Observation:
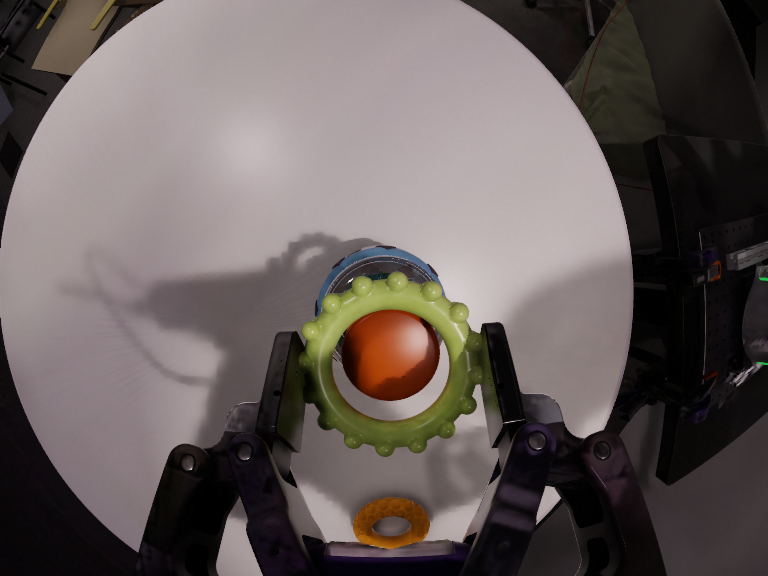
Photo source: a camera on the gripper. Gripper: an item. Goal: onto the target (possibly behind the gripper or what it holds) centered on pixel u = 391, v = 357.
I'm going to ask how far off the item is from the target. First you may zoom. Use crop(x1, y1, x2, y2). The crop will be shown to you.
crop(220, 210, 500, 490)
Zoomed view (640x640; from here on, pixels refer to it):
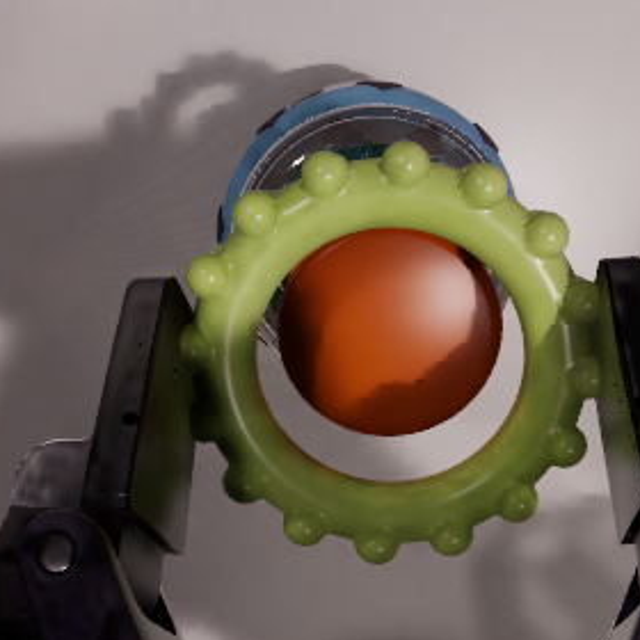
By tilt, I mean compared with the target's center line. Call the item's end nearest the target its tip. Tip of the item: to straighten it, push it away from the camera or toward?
Toward
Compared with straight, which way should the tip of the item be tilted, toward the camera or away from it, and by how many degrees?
Toward the camera, 2°
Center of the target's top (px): [391, 336]
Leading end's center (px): [391, 349]
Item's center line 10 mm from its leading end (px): [390, 366]
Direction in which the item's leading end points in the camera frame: [0.03, -0.04, 1.00]
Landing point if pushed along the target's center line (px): [388, 336]
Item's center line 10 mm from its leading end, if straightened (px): [394, 367]
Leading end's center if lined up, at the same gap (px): [394, 348]
